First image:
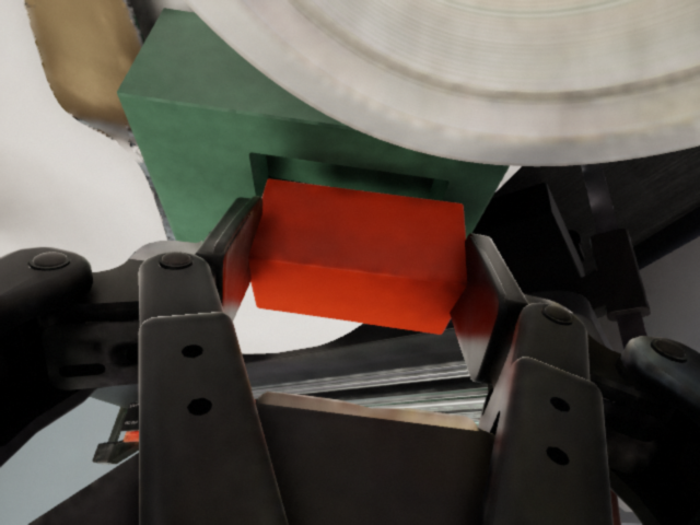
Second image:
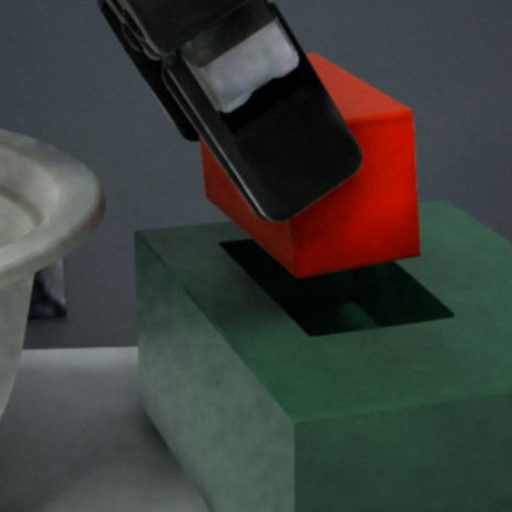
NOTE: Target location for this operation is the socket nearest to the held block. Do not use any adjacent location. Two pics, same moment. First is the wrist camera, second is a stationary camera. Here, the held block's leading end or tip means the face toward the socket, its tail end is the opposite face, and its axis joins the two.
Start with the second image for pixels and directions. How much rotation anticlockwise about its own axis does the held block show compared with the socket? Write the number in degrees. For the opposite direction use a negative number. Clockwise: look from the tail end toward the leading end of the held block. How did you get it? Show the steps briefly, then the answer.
Across its leading end, its midline runs from (247,238) to (377,215)
Matched to the socket, that would run from (247,237) to (377,215)
So it's rolled about 1° anticlockwise
Answer: 1
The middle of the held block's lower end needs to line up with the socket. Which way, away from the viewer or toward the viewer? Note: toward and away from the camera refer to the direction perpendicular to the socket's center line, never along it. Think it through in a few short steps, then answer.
The second image: leading end at (313,226), socket at (335,277)
The first image: leading end at (360,221), socket at (345,200)
Let g be the gap along the axis, d the offset away from the second image's camera, and s the offset to the right in the second image
s ≈ -4.6 mm
In the second image it looks 10.4 mm out along the axis: 0.95 g + 0.32 d = 10.4
In the first image it looks 5.8 mm across the axis (right is positive): 0.94 d - 0.35 s = 5.8
Solving: g = 9.4 mm, d = 4.5 mm
Answer: toward
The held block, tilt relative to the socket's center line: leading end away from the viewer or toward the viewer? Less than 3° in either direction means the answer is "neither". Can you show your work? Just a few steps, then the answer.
Leading end at (313,226)
10 mm back along its center line: (310,180)
If it were straight, that would be at (313,179)
The difference has a component of 0.4 px toward the viewer
At about 1.31 px/mm, that's 0.4 / 1.31 = 0.3 mm
Its tail end leans asin(0.3 / 10) = 2° that way, so its leading end points away from the viewer
Answer: neither
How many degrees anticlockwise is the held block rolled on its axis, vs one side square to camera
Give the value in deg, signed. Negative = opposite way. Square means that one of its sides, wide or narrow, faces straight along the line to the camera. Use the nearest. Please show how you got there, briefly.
Across its leading end, its midline runs from (247,238) to (377,215)
Square to the camera, that would run from (244,230) to (382,222)
So it's rolled about 20° anticlockwise
Answer: 20
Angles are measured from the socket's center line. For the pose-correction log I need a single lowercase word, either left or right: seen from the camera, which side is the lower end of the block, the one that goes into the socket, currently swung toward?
right
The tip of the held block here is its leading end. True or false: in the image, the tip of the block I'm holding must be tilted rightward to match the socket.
False
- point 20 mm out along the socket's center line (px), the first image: (338,251)
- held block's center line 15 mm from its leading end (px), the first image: (356,259)
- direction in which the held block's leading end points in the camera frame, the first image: [0.10, -0.81, 0.58]
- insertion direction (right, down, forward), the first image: [0.10, -0.85, 0.52]
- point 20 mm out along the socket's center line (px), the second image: (336,183)
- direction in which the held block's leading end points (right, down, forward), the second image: [0.05, 0.94, 0.33]
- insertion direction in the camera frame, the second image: [-0.01, 0.95, 0.30]
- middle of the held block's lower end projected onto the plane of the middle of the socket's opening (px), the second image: (313,270)
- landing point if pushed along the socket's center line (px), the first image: (363,197)
